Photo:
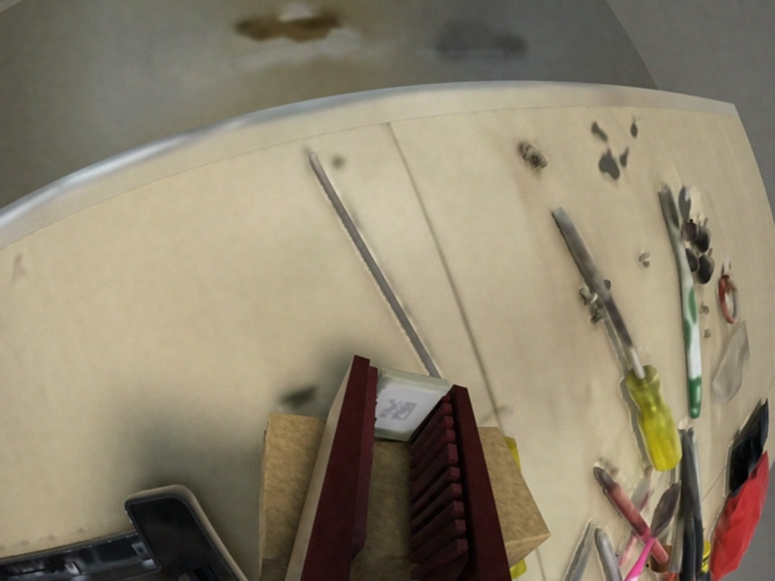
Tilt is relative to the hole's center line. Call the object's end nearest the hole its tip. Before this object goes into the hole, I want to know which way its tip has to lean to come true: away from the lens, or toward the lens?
Toward the lens
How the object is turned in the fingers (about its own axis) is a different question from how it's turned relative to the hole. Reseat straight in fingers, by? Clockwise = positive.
+6°
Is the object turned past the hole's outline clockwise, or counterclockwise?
clockwise
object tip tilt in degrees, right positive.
-7
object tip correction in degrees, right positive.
7
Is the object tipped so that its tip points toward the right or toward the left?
Its tip points toward the left.
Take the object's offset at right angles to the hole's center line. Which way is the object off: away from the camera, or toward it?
toward
